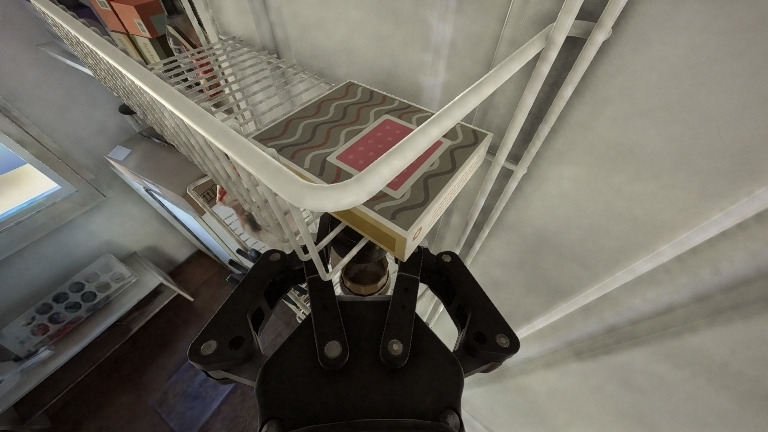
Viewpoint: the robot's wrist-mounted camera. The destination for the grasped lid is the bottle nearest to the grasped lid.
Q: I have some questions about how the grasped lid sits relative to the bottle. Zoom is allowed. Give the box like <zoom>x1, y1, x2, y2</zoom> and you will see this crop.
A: <zoom>300, 190, 420, 310</zoom>
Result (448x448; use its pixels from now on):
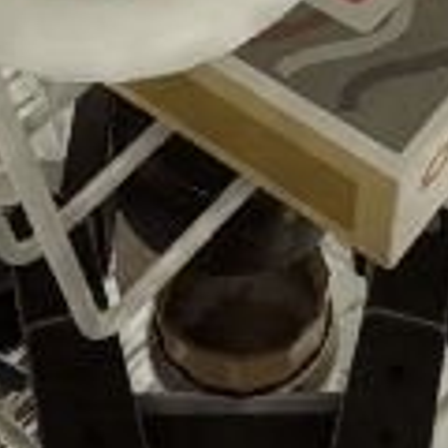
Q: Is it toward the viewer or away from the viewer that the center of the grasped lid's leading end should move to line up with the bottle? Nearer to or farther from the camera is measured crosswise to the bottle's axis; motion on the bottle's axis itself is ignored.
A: Toward
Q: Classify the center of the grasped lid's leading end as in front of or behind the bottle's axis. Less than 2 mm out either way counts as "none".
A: Behind
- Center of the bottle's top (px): [240, 277]
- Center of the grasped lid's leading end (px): [230, 172]
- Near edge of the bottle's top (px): [247, 363]
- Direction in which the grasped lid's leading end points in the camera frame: [-0.10, 0.61, 0.78]
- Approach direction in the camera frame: [-0.02, 0.62, 0.79]
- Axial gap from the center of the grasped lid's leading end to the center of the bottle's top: 33 mm
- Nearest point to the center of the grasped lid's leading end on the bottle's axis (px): [233, 195]
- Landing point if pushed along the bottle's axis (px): [237, 256]
